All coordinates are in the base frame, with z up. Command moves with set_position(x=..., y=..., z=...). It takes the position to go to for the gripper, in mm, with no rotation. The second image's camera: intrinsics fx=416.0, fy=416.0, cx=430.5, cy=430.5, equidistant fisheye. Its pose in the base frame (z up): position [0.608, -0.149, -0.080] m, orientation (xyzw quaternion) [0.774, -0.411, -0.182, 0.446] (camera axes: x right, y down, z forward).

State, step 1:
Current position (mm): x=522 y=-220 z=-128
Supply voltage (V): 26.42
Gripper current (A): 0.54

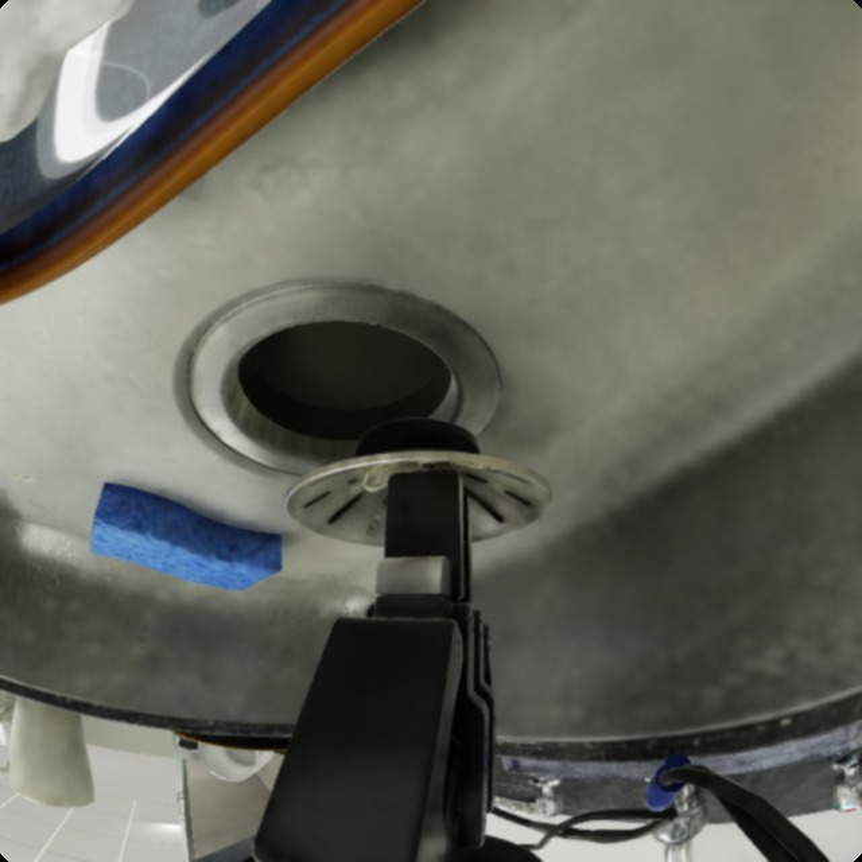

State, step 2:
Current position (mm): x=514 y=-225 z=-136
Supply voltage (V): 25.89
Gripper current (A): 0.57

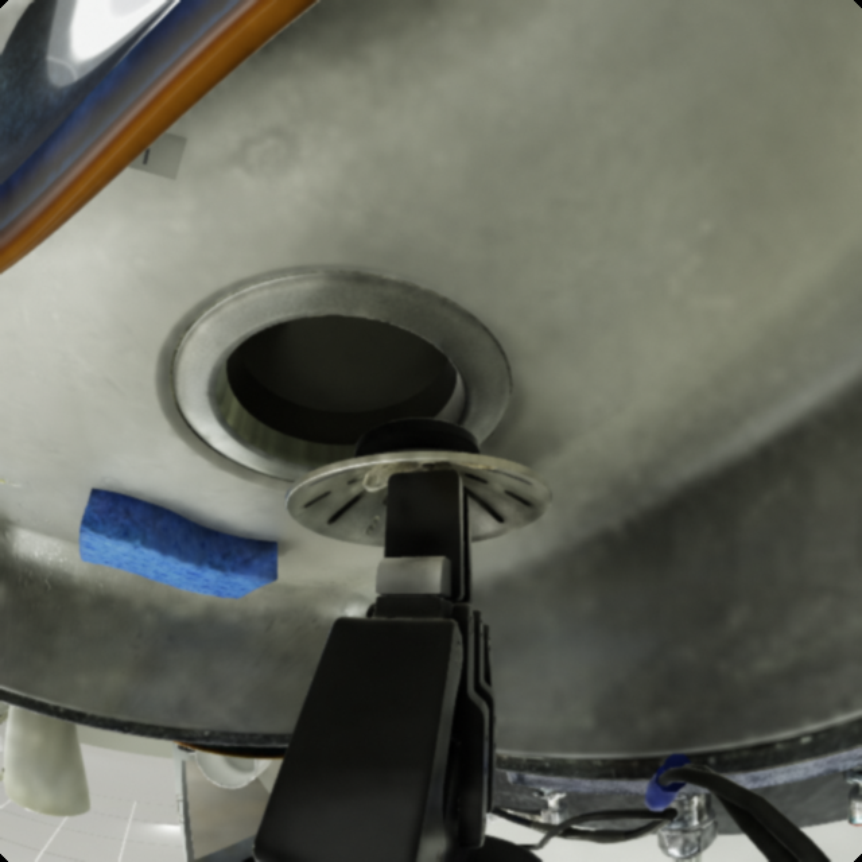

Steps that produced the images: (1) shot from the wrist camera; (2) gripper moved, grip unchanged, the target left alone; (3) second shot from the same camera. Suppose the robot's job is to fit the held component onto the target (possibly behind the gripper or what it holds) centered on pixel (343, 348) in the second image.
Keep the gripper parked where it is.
set_position(x=514, y=-225, z=-136)
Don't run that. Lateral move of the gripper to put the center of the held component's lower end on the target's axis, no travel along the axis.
set_position(x=504, y=-200, z=-136)
